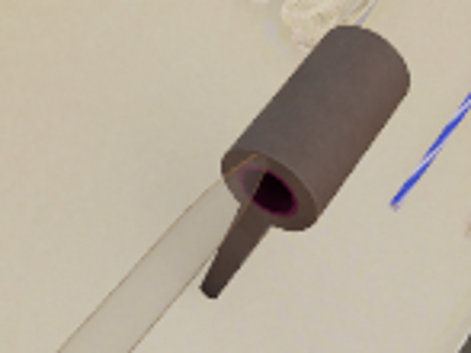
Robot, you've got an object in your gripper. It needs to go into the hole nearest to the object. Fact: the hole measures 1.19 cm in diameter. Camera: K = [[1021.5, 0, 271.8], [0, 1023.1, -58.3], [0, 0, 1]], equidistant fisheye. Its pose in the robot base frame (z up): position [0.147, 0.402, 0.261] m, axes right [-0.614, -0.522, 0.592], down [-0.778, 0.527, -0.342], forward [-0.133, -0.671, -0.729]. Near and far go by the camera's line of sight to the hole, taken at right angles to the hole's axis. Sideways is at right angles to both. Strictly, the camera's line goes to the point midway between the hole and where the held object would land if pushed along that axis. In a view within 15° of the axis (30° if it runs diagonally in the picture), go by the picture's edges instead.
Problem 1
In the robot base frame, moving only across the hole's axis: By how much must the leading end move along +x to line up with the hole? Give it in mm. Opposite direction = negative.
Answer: -7.9
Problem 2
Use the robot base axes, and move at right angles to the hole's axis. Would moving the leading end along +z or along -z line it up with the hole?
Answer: -z
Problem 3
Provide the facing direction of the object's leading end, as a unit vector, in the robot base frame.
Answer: [-0.04, -1.00, -0.06]
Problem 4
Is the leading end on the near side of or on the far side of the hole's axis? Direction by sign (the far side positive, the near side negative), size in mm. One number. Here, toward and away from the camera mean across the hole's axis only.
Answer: -9.8
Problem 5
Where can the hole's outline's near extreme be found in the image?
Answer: x=278, y=178
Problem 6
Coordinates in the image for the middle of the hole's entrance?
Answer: x=267, y=191
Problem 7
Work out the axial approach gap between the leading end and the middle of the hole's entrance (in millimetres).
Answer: 1.9
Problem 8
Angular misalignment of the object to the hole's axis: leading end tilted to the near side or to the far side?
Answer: far side
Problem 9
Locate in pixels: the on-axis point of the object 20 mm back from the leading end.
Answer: x=199, y=231
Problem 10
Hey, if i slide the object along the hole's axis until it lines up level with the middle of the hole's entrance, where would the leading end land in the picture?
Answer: x=265, y=154
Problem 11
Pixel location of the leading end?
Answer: x=260, y=161
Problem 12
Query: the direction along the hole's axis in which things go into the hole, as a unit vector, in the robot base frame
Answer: [0.00, -1.00, 0.00]
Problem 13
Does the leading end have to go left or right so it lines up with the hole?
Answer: right
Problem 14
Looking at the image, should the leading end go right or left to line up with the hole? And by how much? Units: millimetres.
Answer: 4.7 mm right
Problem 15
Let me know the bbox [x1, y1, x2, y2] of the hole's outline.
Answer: [242, 168, 293, 213]
